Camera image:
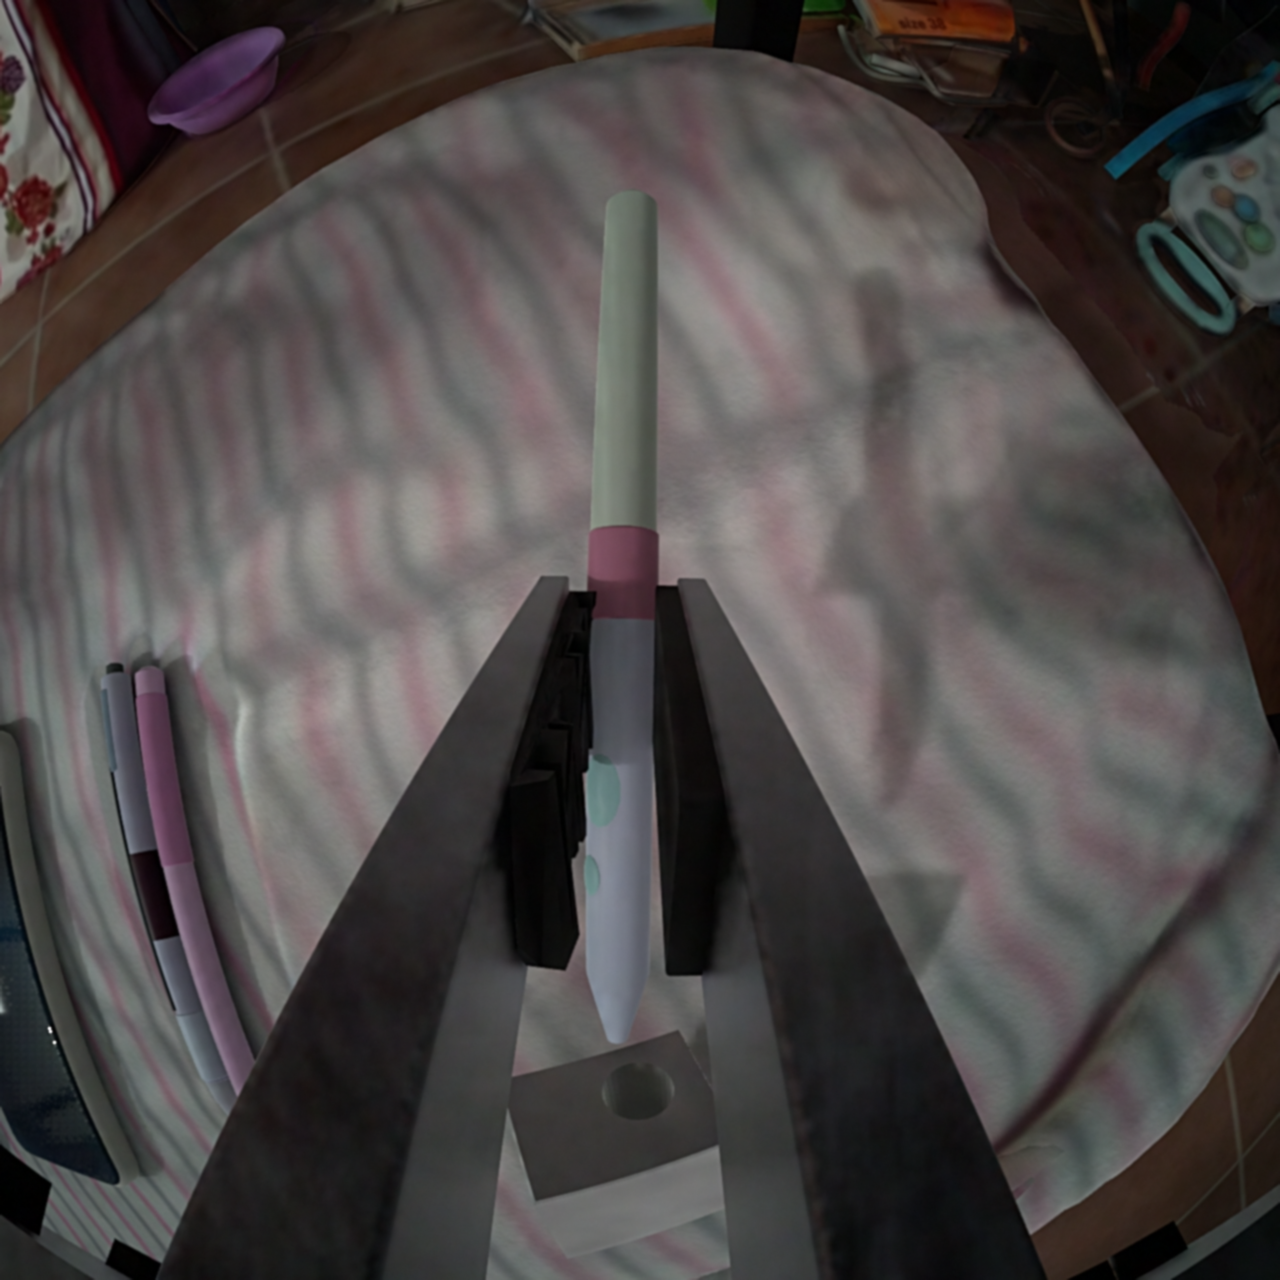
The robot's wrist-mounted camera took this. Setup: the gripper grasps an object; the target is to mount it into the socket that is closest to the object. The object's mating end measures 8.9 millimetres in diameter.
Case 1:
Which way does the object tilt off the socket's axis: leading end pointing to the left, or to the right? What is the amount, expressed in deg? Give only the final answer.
6 degrees left

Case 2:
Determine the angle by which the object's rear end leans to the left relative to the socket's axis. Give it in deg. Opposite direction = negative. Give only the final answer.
-6

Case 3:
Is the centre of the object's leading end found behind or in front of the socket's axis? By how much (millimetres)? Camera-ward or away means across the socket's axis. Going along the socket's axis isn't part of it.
2.4 mm behind

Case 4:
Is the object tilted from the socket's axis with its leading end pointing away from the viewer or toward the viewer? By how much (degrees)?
21 degrees toward

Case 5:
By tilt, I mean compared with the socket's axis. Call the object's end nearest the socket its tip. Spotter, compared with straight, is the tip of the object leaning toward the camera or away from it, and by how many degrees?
Toward the camera, 21°

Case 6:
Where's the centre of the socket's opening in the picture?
[638, 1090]

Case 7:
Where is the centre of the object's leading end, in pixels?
[617, 1038]

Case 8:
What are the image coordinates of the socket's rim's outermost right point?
[673, 1085]

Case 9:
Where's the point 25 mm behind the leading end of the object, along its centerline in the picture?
[618, 890]

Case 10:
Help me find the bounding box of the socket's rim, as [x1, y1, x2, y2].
[602, 1062, 673, 1120]

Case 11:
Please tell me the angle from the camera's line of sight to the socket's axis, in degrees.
30

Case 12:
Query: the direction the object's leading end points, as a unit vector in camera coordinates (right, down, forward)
[-0.02, 1.00, -0.04]

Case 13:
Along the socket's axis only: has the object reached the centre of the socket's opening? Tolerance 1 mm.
No

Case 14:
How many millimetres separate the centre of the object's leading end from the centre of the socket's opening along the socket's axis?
13.2 mm

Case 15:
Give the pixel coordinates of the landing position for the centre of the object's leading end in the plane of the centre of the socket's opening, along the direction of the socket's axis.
[624, 1080]

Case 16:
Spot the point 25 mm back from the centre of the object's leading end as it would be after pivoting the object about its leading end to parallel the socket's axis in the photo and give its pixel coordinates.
[601, 928]

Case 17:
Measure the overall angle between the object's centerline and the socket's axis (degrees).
22
